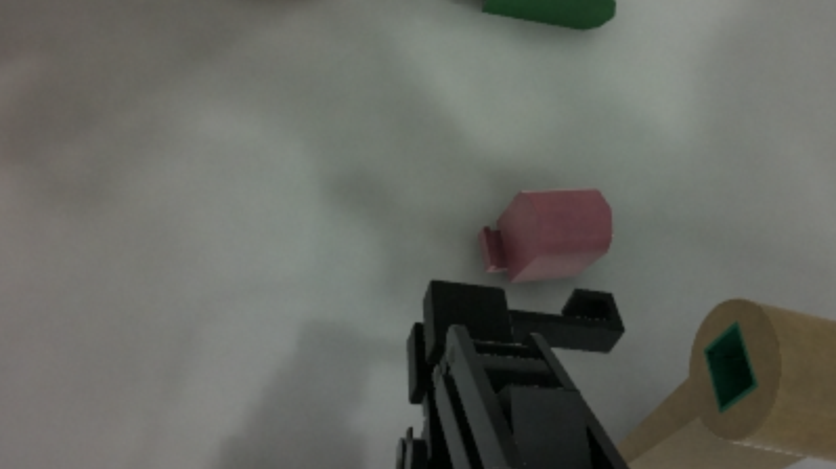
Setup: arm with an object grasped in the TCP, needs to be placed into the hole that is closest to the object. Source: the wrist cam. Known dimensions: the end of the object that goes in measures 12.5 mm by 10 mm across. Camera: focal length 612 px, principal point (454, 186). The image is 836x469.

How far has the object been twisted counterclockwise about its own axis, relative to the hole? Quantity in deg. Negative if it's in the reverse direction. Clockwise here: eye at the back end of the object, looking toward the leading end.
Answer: 6
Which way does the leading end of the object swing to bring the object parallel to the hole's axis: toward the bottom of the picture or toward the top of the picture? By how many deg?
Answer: Down, 6°
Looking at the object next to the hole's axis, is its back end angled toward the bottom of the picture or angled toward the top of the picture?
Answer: Down
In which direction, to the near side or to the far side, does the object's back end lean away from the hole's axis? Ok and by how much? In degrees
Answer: Near side, 4°
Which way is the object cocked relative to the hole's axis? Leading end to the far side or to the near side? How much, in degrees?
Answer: Far side, 4°
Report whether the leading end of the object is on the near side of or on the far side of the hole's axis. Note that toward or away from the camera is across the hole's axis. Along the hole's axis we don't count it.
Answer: Far side
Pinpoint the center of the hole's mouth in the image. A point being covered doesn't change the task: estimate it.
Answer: (728, 366)
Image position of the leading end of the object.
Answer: (610, 322)
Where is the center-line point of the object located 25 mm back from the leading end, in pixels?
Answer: (522, 312)
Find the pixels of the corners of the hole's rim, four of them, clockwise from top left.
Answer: (706, 351), (736, 325), (754, 383), (721, 408)
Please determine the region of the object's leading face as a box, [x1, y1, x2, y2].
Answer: [596, 292, 626, 354]
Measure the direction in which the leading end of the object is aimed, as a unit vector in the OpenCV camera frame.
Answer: [0.96, 0.16, 0.24]
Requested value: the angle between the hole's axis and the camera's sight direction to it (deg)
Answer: 55°
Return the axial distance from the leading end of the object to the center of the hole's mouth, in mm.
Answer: 34 mm
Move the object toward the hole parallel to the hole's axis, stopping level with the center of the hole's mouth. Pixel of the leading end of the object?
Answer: (725, 348)
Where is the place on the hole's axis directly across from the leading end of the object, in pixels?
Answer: (611, 341)
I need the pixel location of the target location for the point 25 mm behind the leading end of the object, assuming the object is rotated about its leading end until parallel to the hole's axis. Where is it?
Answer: (521, 302)
